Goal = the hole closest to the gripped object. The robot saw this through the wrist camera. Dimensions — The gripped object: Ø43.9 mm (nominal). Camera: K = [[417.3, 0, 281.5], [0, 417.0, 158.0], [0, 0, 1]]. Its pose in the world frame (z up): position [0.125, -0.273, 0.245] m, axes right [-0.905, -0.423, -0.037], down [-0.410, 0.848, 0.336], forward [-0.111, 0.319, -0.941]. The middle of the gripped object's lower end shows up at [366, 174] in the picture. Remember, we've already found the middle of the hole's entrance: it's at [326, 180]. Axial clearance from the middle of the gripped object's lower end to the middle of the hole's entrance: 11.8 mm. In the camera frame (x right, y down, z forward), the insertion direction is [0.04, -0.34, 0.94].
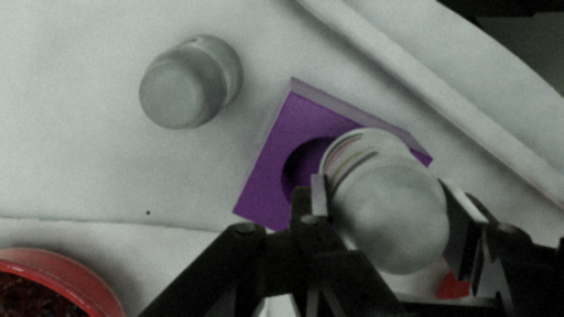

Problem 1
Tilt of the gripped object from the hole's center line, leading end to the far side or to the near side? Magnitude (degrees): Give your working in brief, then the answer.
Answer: If it were straight, the gripped object would be seen about 24° from end-on
It's seen about 18° from end-on
Its back end leans 24 - 18 = 6° to the near side, so its leading end points to the far side
=> far side, 6°
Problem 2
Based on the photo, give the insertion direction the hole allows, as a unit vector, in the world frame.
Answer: [0.00, 0.00, -1.00]
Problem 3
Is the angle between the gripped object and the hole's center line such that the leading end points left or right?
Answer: left
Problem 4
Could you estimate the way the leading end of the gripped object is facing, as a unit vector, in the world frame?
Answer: [-0.05, 0.10, -0.99]
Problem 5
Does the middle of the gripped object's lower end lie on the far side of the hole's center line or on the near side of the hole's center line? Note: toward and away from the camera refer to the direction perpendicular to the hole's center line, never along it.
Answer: near side
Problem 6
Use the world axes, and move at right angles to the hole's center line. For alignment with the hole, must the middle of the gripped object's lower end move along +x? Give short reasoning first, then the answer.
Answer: Move right ≈ -19.0 mm, along [-0.74, -0.67, 0.00]
Move to the far side ≈ 2.5 mm, along [-0.67, 0.74, 0.00]
x: -19.0 × -0.74 + 2.5 × -0.67 = 12.4 mm
=> yes
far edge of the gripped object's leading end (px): [378, 217]
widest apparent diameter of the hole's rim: 91 px
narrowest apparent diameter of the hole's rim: 83 px
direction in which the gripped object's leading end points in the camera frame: [0.04, -0.22, 0.97]
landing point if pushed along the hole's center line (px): [362, 165]
